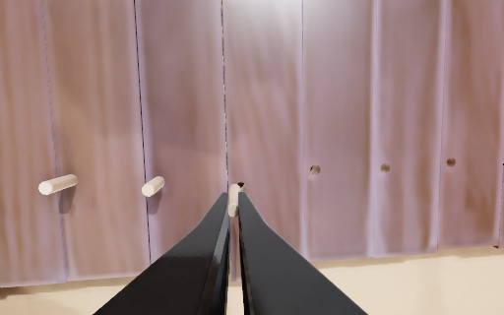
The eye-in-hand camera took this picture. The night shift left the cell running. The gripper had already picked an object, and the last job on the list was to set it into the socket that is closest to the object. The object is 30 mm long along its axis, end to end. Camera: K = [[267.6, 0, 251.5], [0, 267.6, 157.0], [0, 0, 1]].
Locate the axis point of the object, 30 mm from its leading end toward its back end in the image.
[233, 210]
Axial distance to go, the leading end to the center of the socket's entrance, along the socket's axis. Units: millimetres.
Hard to tell from nearly end-on: roughly 0 to 8 mm. A side view would settle it.
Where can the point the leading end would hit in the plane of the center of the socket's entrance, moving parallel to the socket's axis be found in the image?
[234, 186]
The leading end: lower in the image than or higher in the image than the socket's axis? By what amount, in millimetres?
higher, 1 mm
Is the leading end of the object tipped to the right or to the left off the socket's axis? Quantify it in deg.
right, 3°
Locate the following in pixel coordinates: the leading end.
[234, 189]
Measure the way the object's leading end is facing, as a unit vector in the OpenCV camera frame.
[-0.05, -0.16, 0.99]
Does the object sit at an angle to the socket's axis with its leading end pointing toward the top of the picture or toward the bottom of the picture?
up
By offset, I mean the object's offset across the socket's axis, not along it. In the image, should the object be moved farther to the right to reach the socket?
Yes
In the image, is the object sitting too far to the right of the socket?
No
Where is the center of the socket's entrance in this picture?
[240, 187]
